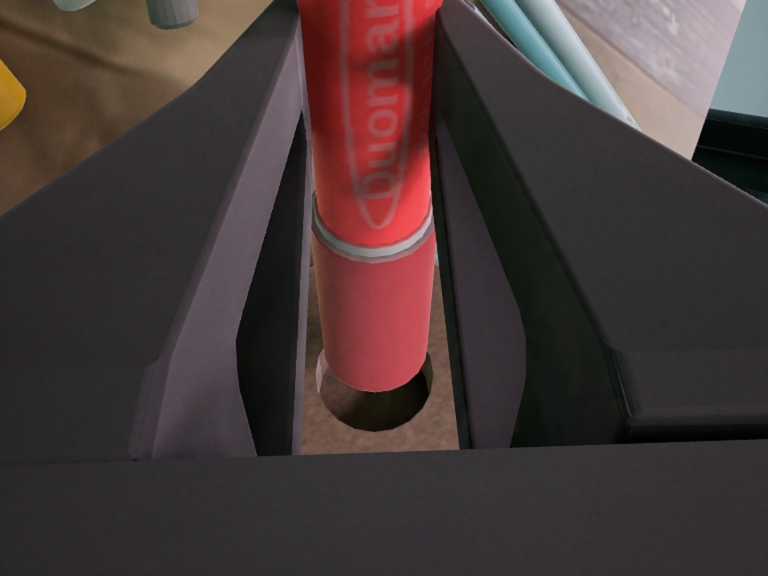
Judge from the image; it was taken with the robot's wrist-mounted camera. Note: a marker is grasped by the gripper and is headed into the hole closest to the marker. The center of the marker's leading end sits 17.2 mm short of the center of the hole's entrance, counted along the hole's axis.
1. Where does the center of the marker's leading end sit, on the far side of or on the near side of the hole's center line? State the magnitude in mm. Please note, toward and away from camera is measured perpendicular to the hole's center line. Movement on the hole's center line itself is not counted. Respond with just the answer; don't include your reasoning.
far side, 0.1 mm
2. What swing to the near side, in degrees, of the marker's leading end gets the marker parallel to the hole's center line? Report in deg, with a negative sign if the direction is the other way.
-10
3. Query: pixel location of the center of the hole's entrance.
(374, 373)
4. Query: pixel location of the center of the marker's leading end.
(375, 347)
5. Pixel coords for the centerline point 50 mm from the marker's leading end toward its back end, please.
(372, 182)
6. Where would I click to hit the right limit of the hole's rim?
(433, 375)
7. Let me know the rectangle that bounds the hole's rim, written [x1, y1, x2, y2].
[315, 318, 433, 432]
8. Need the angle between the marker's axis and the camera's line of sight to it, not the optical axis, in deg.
29°
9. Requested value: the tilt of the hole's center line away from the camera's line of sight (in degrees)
17°
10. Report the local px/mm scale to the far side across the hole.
4.6
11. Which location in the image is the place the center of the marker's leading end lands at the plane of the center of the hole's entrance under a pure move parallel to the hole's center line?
(374, 373)
